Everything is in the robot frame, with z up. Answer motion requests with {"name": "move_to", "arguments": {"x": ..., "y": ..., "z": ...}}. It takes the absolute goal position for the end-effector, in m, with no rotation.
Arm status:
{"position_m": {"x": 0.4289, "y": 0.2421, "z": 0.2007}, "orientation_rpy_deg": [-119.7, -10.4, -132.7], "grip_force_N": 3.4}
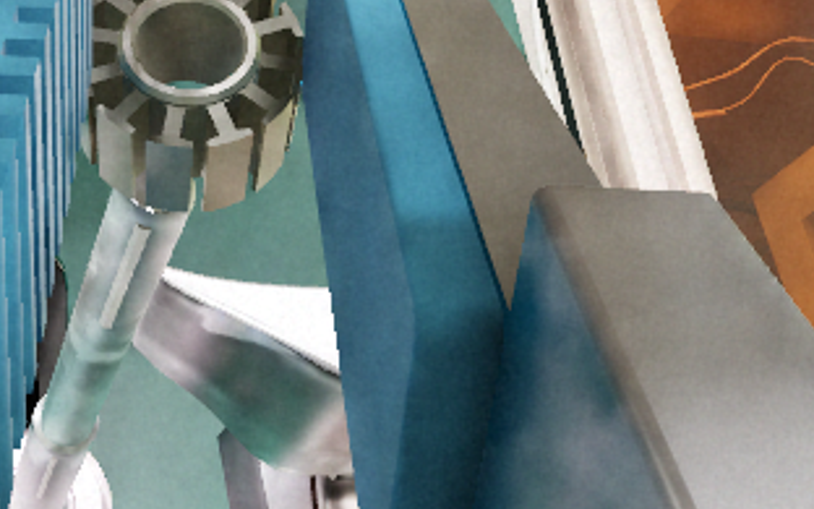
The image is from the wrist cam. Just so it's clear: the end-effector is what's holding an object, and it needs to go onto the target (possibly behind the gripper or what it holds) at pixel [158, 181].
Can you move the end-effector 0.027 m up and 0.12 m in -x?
{"name": "move_to", "arguments": {"x": 0.3089, "y": 0.2421, "z": 0.2277}}
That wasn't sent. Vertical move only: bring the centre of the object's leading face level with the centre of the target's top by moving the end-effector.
{"name": "move_to", "arguments": {"x": 0.4289, "y": 0.2421, "z": 0.1899}}
